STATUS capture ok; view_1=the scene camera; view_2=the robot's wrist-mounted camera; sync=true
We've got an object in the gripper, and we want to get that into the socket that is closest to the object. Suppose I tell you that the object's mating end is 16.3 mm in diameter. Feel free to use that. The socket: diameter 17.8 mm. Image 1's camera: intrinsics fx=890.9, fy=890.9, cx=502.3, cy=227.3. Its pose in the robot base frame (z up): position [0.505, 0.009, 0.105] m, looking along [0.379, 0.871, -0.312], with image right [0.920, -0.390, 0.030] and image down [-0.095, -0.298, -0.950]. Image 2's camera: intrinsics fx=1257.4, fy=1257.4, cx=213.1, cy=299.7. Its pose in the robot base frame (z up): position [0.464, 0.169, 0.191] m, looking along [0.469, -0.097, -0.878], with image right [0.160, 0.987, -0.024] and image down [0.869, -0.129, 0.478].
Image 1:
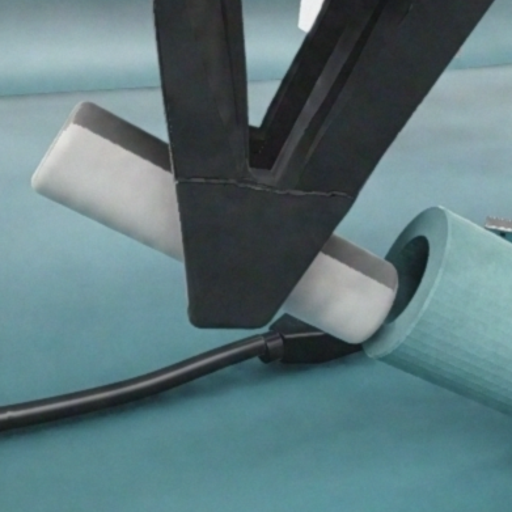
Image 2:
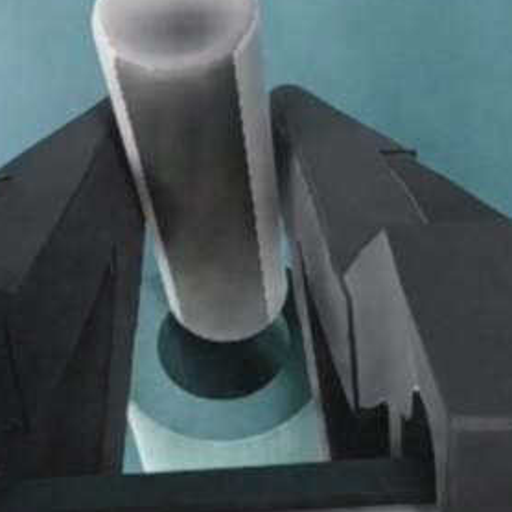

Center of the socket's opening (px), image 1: [402, 279]
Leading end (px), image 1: [376, 306]
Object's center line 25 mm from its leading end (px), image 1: [253, 242]
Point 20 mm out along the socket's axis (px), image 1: [302, 231]
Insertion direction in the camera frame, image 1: [0.80, 0.43, 0.41]
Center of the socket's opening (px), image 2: [222, 341]
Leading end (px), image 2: [228, 293]
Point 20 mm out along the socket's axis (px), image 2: [212, 261]
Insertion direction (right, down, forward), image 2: [0.07, 0.51, 0.86]
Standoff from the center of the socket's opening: 1.3 mm
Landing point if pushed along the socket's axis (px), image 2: [228, 298]
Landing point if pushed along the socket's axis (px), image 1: [382, 308]
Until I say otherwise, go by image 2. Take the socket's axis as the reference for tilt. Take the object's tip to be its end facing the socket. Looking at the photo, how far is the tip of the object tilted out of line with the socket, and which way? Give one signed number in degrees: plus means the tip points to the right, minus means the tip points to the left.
2°
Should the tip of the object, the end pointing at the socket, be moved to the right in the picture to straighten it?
No
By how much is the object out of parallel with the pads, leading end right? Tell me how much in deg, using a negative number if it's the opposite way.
0
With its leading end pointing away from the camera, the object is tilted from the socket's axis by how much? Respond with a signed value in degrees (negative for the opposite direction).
3
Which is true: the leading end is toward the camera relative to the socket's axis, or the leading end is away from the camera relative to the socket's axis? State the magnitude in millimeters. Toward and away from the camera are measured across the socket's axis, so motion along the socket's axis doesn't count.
Away, 6.7 mm
